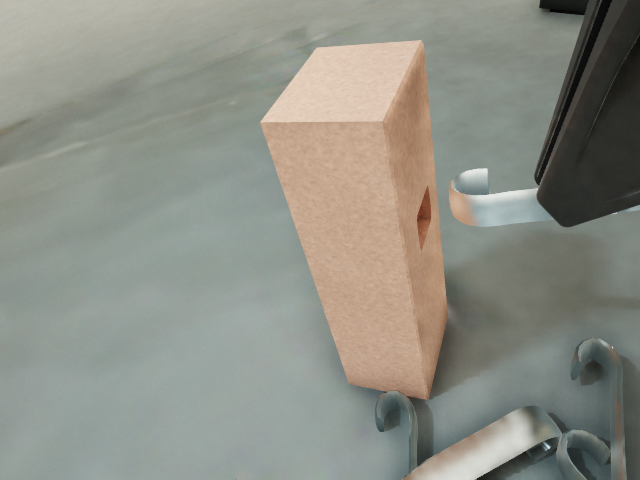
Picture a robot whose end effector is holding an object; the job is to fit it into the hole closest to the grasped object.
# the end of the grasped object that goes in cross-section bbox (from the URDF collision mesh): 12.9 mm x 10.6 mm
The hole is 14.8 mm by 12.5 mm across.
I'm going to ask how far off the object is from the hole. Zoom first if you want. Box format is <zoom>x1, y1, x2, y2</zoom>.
<zoom>380, 100, 570, 290</zoom>
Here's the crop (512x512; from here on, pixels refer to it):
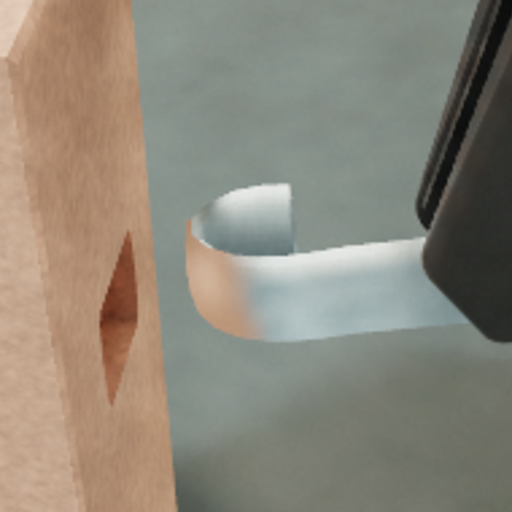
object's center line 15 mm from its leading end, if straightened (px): (351, 277)
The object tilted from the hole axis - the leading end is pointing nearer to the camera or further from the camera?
nearer
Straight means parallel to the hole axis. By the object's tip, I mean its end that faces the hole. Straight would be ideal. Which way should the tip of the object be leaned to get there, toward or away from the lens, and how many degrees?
Away from the lens, 2.2°
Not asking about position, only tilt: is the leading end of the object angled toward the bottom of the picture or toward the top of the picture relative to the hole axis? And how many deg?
8.6 degrees down
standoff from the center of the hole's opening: 0.006 m
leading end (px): (189, 269)
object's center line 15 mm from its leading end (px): (352, 253)
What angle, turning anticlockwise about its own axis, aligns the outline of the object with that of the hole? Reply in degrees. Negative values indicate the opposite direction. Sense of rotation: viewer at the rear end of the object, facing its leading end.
-1.2
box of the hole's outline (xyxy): [97, 221, 139, 414]
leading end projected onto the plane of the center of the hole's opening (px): (125, 265)
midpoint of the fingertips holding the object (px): (452, 276)
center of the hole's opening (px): (120, 317)
